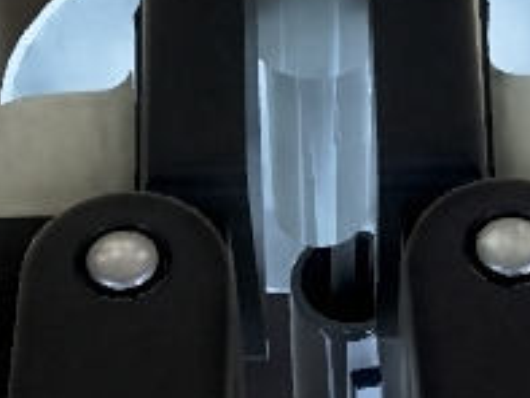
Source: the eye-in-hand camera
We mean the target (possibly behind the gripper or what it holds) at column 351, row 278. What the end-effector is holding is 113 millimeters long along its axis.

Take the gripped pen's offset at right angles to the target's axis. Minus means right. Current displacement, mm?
2.9 mm

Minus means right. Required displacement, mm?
-2.9 mm

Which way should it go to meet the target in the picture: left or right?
Right

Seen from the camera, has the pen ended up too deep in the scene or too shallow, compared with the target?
Too shallow
